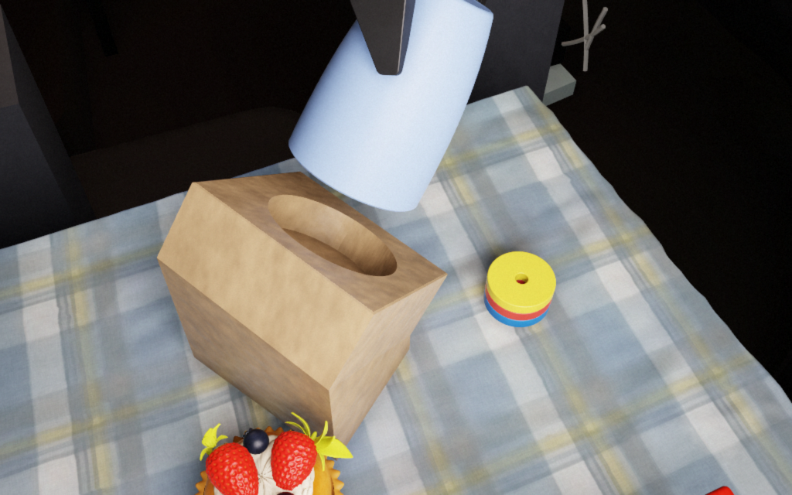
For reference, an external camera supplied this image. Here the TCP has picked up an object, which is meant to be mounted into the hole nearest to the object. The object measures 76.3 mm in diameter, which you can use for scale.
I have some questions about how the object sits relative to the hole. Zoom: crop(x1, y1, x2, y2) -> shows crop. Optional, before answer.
crop(150, 20, 560, 430)
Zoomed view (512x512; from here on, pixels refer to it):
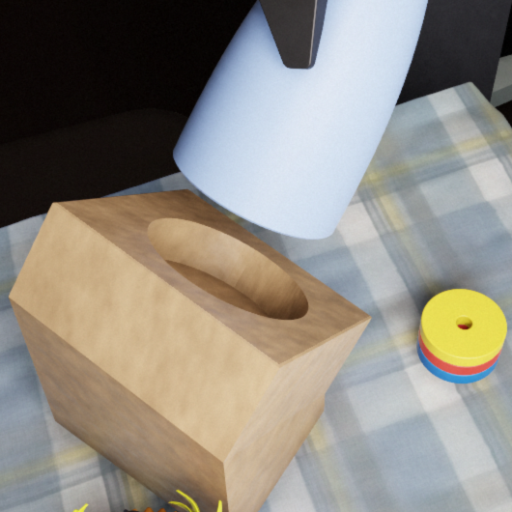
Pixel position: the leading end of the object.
(254, 190)
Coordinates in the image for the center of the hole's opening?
(229, 267)
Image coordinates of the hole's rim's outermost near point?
(214, 296)
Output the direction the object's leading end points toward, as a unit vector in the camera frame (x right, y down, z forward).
[-0.46, 0.81, 0.37]
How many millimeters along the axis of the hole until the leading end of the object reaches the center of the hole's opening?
32.4 mm
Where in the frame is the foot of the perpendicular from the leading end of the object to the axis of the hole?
(264, 203)
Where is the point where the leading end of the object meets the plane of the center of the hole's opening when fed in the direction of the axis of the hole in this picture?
(220, 253)
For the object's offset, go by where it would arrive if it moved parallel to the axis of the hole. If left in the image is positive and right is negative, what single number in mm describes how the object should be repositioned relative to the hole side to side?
-6.4 mm
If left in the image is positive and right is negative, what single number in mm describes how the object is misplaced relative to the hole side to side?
+6.4 mm
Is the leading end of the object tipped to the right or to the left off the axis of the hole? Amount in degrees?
right, 1°
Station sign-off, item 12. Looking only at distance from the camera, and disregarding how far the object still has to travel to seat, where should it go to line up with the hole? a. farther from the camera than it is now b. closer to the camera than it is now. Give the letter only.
b
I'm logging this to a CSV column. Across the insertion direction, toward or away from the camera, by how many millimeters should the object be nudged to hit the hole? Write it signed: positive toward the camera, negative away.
9.1
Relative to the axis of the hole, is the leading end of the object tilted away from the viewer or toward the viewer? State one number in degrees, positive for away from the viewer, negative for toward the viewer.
3
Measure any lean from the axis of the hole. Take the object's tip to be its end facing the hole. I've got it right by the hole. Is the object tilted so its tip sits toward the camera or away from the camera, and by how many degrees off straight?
Tip away from the camera, 3°
